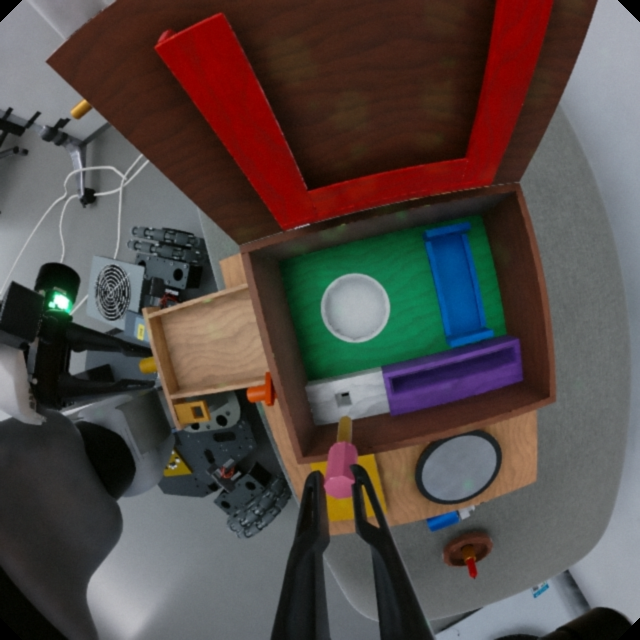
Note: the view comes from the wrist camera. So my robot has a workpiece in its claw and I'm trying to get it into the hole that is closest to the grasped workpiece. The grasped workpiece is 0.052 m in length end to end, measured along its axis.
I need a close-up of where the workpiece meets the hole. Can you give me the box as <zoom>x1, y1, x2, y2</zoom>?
<zoom>300, 360, 400, 460</zoom>
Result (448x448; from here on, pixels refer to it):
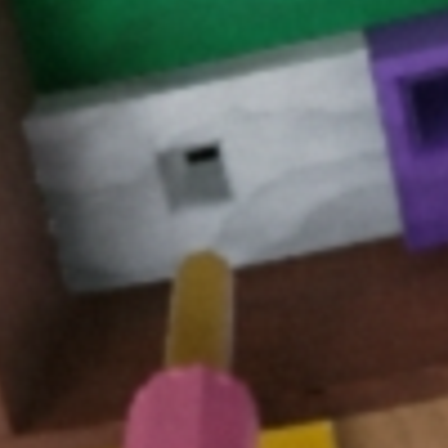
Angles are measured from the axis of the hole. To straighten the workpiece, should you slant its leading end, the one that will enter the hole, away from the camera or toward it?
away
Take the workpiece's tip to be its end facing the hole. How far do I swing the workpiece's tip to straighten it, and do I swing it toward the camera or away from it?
5°, away from the camera
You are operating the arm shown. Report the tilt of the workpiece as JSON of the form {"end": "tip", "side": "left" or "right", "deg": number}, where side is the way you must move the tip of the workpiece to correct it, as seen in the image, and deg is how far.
{"end": "tip", "side": "right", "deg": 3}
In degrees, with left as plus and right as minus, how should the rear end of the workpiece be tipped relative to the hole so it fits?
+3°
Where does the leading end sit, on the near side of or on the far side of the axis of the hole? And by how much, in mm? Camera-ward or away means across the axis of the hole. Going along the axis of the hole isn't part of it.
2.2 mm to the far side
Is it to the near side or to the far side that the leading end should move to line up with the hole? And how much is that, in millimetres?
2.2 mm to the near side
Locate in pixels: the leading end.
(205, 262)
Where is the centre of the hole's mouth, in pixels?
(197, 178)
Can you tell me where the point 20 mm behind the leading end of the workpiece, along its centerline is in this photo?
(198, 359)
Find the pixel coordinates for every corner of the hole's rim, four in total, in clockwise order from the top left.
(158, 154), (222, 142), (236, 202), (172, 214)
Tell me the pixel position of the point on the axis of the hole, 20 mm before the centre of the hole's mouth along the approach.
(184, 241)
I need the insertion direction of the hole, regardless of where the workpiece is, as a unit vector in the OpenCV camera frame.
[0.15, -0.10, 0.98]
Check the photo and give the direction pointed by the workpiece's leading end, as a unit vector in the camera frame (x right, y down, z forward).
[0.11, -0.19, 0.98]
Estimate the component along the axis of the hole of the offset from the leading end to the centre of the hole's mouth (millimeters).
20.0
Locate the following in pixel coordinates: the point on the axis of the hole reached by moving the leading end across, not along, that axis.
(184, 241)
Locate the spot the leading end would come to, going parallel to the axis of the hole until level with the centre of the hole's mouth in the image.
(215, 198)
